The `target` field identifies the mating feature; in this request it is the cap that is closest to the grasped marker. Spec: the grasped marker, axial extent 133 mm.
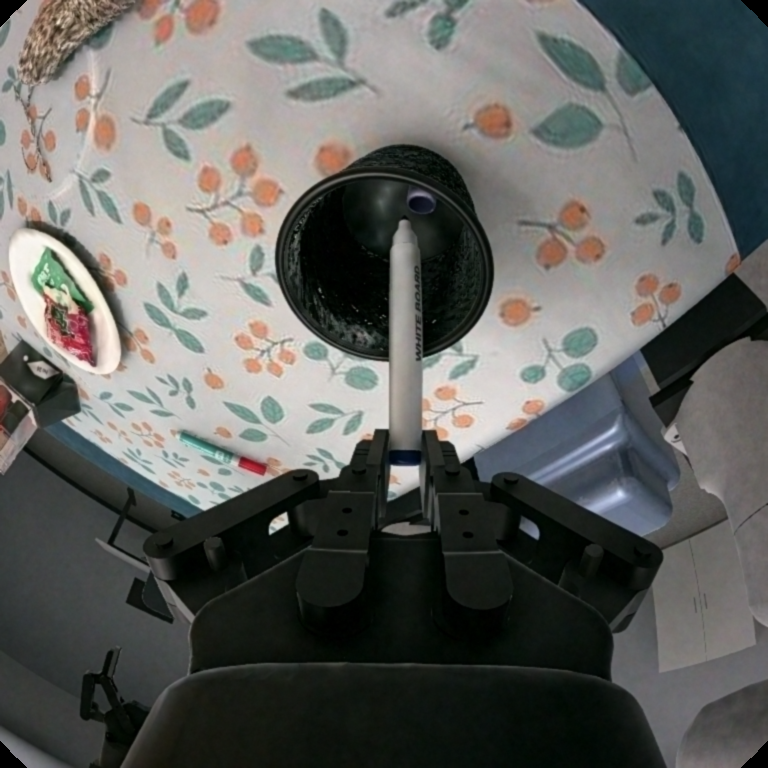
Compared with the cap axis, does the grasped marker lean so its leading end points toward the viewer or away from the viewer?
away
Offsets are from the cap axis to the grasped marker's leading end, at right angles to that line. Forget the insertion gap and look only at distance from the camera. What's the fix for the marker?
Move it toward the camera.
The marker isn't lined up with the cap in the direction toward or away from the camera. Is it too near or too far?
Too far
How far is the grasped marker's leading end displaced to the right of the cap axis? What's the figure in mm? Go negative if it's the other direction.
-8.0
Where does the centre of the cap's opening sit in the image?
(420, 204)
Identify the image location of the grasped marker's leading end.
(404, 215)
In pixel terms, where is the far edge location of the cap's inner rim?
(419, 212)
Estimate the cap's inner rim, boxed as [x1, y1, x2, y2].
[408, 196, 433, 212]
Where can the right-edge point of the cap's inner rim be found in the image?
(433, 207)
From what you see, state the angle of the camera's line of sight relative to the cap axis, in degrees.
49
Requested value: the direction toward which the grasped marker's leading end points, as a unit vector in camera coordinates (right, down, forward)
[0.02, -0.95, 0.30]
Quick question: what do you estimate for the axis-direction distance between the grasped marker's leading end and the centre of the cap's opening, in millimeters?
3.1
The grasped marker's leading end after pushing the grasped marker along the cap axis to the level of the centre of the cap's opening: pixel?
(405, 211)
